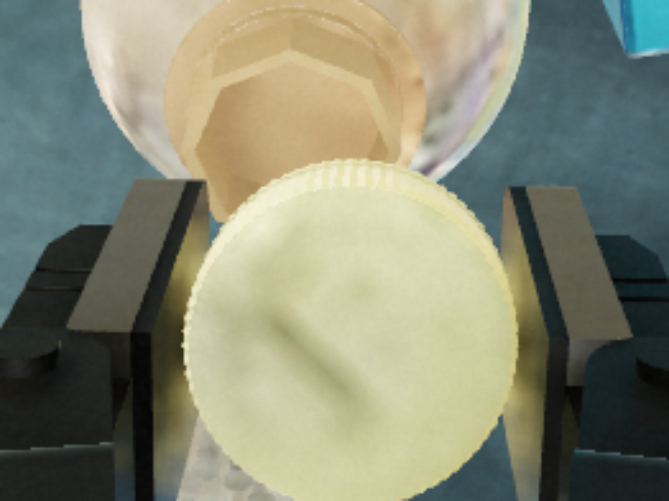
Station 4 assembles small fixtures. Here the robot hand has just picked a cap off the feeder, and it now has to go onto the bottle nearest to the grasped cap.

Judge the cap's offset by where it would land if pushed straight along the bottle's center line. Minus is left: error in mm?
6.7 mm
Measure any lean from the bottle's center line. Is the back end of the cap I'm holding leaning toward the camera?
Yes.
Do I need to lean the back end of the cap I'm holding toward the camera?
No.
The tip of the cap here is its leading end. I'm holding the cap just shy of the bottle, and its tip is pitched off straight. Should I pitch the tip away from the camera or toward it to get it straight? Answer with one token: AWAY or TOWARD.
TOWARD
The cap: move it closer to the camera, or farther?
Closer
